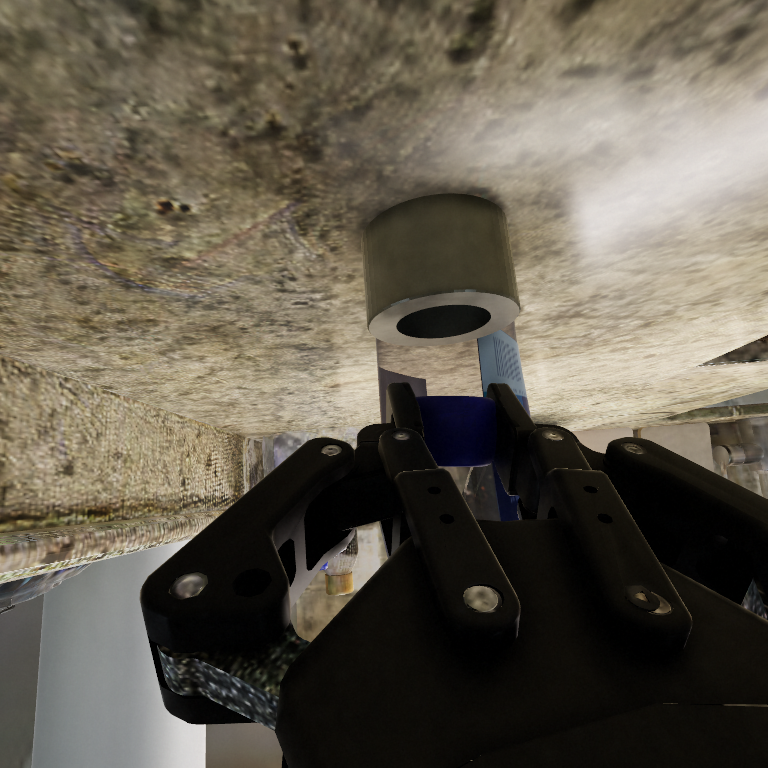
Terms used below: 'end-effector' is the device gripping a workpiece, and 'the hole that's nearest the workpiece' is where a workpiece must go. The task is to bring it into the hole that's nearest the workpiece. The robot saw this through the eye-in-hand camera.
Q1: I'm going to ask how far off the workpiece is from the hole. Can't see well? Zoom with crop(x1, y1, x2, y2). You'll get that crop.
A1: crop(300, 280, 540, 520)
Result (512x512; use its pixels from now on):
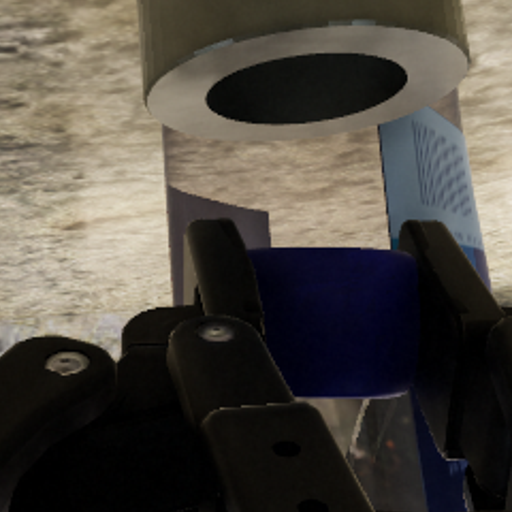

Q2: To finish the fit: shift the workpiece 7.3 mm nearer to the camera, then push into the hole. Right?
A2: Not yet. Swing the workpiece's rear end 7 degrees to the right and 6 degrees nearer to the camera, pivoting on its leading end. Then make that move, and slide it straight in.
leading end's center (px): (321, 252)
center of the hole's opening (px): (304, 92)
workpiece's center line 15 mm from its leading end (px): (319, 345)
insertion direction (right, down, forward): [-0.08, -0.97, 0.22]
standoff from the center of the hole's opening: 24.8 mm
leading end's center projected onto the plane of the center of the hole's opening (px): (304, 107)
